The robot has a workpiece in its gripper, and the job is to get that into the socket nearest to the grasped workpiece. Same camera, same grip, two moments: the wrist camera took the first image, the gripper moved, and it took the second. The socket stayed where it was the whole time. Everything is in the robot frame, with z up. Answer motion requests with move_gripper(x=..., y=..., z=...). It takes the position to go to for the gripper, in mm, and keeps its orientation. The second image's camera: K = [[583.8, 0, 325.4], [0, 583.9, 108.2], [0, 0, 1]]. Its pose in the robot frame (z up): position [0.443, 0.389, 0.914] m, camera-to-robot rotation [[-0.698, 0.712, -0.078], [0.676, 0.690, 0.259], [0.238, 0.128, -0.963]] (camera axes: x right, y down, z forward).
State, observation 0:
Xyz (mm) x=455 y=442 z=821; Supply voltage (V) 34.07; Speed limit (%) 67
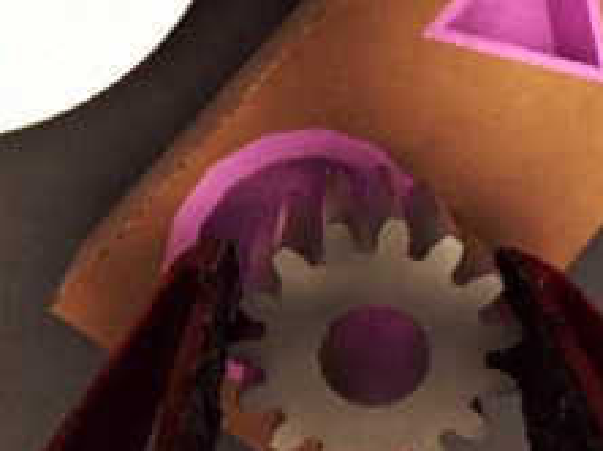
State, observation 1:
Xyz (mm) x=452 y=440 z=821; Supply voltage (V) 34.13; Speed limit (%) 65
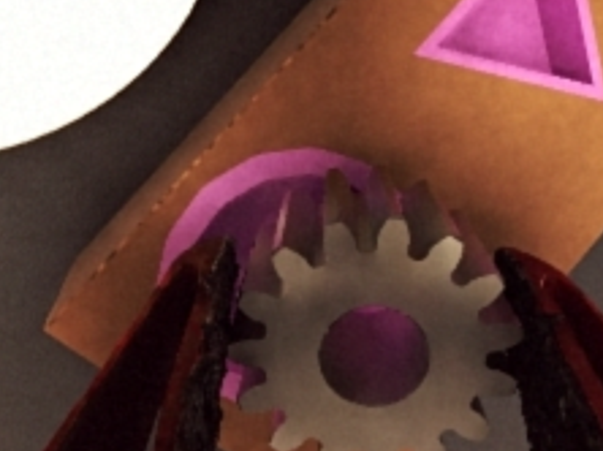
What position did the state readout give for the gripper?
x=452 y=440 z=821

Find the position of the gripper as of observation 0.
x=455 y=442 z=821
